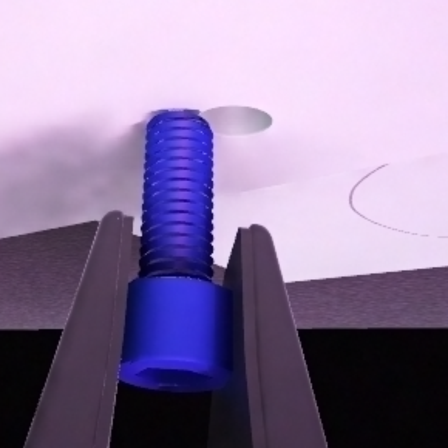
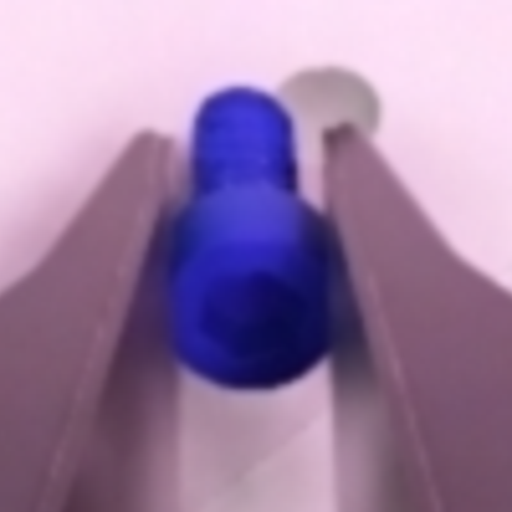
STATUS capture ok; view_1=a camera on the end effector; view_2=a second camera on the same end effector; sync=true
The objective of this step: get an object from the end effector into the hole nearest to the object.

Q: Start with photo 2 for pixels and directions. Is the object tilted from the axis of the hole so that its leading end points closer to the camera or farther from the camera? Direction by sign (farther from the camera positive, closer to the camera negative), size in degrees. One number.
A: 7.9
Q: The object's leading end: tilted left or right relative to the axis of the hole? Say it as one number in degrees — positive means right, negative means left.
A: 0.1
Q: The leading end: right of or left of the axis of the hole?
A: left
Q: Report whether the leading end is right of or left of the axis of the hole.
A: left
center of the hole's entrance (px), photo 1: (234, 122)
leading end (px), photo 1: (179, 129)
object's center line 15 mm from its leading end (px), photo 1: (176, 250)
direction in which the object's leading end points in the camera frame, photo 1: [0.07, -0.81, 0.59]
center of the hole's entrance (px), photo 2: (323, 116)
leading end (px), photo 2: (242, 131)
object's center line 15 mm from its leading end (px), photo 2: (247, 224)
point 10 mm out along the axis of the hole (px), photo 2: (332, 190)
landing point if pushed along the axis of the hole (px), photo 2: (242, 122)
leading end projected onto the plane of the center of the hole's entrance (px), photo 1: (180, 119)
